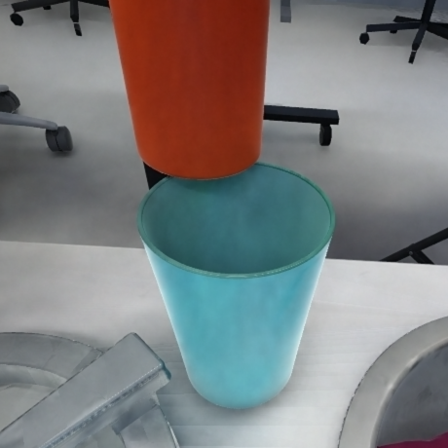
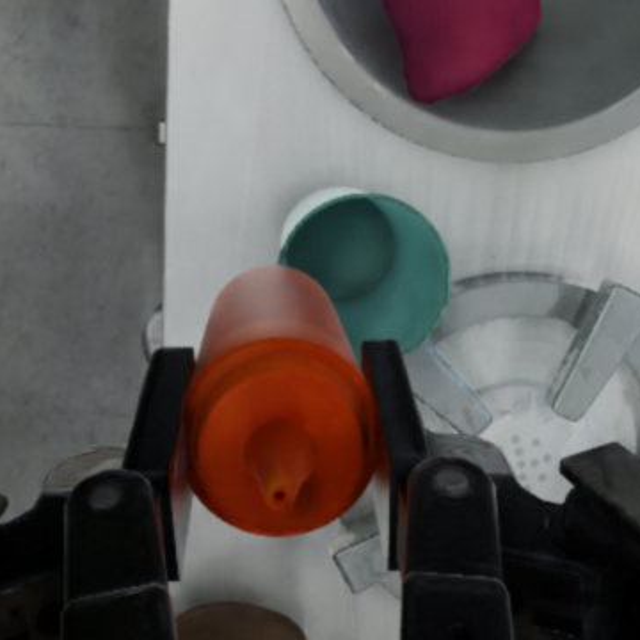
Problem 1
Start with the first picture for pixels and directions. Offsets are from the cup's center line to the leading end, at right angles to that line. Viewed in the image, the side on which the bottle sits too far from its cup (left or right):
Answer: Left
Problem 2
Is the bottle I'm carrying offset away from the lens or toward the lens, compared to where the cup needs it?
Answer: It's offset away from the lens.
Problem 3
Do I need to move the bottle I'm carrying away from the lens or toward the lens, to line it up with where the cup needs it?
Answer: I need to move it toward the lens.
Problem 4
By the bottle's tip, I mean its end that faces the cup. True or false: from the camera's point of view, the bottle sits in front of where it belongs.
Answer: False
